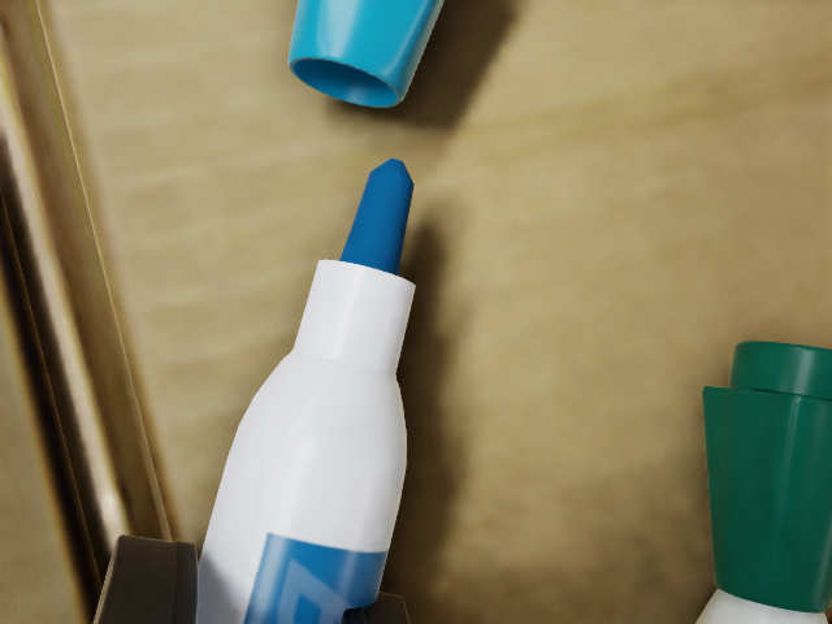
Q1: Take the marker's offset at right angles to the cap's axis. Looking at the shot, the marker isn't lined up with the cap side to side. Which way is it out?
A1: Right

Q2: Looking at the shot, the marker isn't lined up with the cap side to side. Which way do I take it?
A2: Left

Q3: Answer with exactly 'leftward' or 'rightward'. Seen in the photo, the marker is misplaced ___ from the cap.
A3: rightward
